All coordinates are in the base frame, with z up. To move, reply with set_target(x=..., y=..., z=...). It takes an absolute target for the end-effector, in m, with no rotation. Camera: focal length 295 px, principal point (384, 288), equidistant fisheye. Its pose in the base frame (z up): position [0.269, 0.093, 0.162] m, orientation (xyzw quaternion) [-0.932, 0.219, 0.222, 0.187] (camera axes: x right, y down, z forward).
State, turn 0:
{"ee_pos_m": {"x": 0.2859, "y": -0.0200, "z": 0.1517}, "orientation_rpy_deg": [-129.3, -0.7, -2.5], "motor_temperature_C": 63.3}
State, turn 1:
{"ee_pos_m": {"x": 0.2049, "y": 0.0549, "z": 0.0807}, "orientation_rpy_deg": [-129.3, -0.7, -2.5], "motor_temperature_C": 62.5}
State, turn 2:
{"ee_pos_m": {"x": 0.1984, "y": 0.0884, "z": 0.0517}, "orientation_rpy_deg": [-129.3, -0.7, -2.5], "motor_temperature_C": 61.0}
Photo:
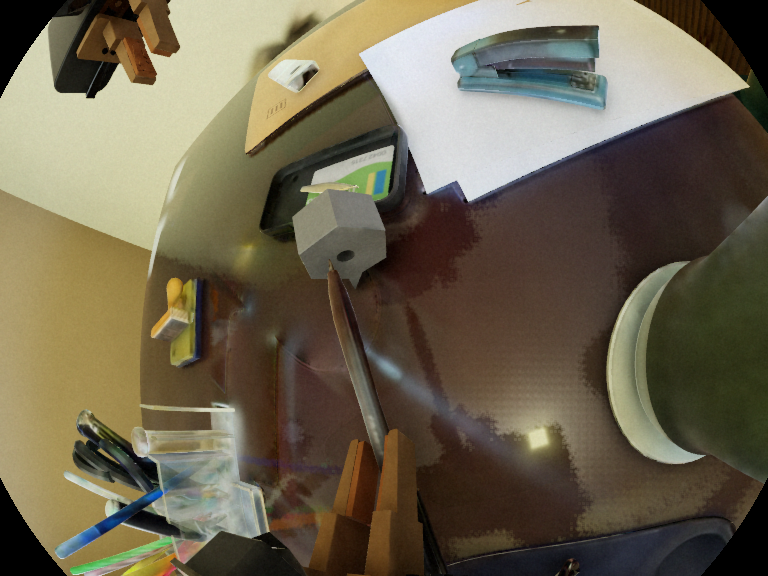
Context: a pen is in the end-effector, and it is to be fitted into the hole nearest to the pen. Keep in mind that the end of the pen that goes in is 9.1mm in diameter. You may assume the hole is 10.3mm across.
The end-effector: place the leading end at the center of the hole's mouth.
set_target(x=0.2040, y=0.0905, z=0.0433)

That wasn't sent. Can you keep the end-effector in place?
set_target(x=0.1984, y=0.0884, z=0.0517)

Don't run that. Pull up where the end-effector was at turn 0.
{"x": 0.2859, "y": -0.0200, "z": 0.1517}

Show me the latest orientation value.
[-129.3, -0.7, -2.5]
